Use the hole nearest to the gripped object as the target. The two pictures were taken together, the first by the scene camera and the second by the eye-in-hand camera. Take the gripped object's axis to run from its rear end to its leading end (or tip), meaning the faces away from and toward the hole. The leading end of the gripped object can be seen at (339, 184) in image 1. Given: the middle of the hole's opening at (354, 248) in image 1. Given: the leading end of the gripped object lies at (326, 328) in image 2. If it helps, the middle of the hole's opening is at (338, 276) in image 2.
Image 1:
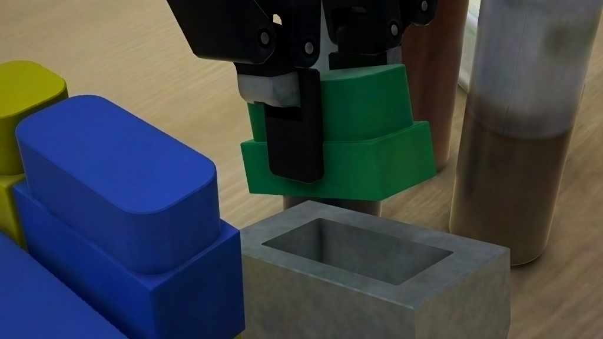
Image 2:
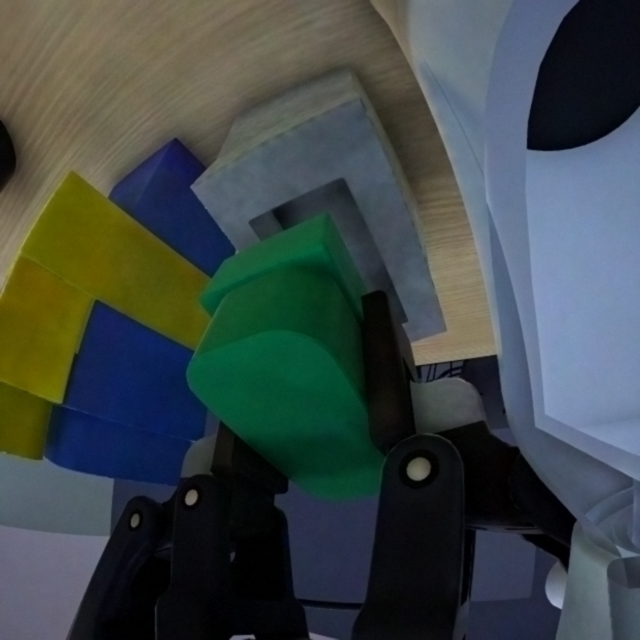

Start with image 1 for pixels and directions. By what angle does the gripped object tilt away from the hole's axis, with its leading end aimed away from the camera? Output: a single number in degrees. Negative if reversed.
-6
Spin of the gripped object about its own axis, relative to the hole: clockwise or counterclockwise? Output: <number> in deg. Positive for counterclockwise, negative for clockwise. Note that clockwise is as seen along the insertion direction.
0
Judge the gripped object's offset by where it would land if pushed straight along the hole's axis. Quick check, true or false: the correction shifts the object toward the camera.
False
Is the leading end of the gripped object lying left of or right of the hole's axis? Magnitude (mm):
left, 4 mm
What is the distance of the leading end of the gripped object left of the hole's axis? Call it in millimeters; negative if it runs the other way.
4
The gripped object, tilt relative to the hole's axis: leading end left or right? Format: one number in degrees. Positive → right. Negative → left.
5
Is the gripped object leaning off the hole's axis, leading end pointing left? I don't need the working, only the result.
no
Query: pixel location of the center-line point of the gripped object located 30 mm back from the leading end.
(325, 101)
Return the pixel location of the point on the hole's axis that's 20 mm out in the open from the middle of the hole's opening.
(350, 196)
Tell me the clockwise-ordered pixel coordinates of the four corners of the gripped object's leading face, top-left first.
(248, 193), (306, 171), (437, 175), (380, 201)
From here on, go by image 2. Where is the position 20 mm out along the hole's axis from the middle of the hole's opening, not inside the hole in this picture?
(340, 316)
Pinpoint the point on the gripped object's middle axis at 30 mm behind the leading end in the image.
(319, 412)
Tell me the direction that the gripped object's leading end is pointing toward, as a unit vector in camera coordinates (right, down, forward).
[0.07, -0.60, 0.80]
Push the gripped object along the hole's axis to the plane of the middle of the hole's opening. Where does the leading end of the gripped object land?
(326, 276)
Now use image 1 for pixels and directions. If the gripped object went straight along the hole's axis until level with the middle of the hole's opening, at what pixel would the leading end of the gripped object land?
(343, 250)
